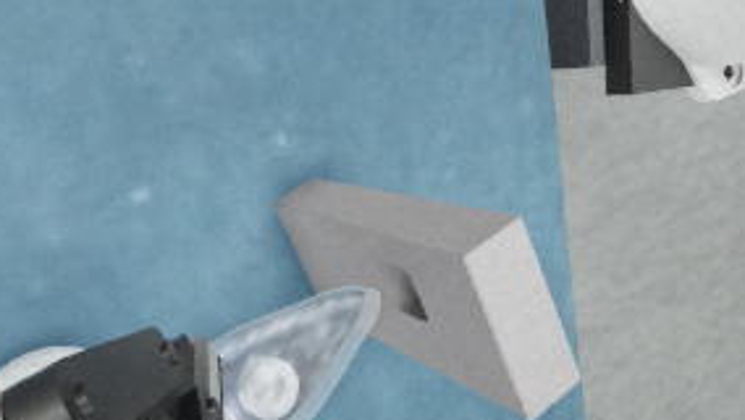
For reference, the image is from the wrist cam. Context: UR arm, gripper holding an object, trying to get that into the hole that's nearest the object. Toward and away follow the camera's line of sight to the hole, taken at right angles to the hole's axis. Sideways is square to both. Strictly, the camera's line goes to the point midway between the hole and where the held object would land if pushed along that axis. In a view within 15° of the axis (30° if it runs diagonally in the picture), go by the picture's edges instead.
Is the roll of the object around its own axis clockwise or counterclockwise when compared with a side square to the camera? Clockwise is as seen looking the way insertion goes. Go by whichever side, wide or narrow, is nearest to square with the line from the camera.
clockwise
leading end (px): (370, 291)
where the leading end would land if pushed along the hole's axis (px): (391, 276)
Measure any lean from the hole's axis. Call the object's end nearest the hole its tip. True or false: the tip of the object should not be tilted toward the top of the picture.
True
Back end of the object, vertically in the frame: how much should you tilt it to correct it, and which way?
5°, up
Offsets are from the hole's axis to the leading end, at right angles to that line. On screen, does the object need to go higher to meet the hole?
No
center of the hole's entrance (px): (401, 291)
